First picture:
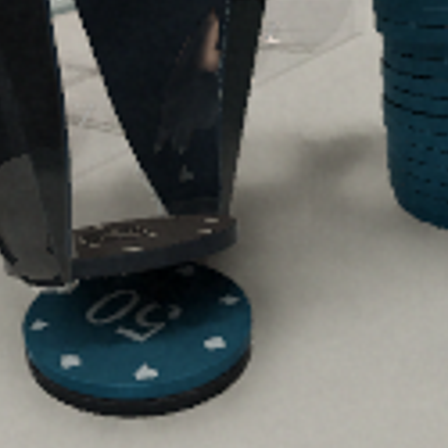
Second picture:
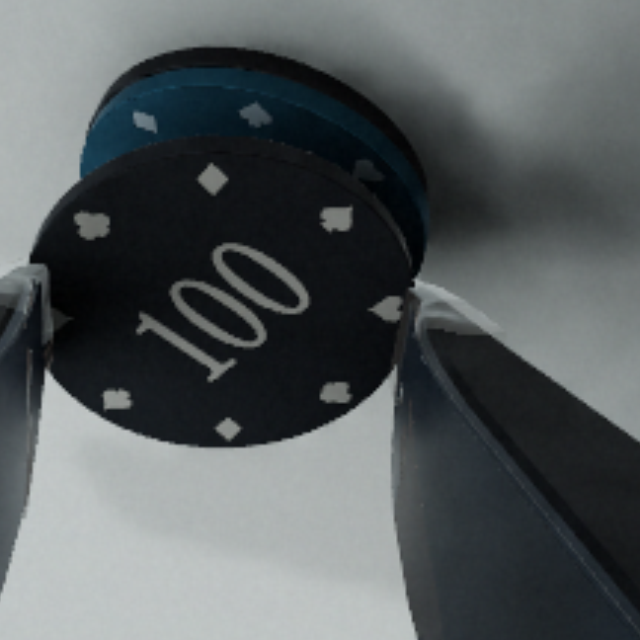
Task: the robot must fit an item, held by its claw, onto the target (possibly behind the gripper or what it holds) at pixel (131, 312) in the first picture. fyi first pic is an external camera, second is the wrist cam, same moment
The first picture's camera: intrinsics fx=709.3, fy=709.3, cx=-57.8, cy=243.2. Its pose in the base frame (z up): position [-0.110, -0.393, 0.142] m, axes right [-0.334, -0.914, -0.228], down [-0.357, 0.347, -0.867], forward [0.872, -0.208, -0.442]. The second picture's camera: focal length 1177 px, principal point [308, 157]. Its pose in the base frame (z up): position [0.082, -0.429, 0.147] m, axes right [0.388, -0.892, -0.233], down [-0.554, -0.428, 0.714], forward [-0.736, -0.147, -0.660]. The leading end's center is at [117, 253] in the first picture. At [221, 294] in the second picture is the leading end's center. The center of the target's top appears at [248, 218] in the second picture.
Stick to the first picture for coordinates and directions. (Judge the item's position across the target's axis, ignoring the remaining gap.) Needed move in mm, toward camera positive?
1.2 mm

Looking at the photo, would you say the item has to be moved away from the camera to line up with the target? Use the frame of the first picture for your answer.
No

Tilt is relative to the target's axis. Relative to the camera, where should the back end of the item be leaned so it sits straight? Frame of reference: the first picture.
Toward the camera

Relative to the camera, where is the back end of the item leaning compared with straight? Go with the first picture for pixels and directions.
Away from the camera

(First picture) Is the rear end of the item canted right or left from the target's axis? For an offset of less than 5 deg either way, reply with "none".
none

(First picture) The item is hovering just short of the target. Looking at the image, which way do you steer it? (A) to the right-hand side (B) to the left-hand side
A

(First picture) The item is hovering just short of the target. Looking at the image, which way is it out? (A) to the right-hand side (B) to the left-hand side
B

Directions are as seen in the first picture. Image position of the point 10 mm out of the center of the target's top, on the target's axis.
[124, 263]

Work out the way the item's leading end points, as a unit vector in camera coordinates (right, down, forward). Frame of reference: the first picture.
[0.18, 0.98, 0.11]

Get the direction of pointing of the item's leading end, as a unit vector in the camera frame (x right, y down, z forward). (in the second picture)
[-0.04, -0.56, 0.83]

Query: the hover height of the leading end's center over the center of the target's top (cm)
1.14

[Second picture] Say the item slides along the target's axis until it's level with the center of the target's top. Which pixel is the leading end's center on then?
[251, 209]

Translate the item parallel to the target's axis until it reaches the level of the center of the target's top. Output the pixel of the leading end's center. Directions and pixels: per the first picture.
[125, 309]
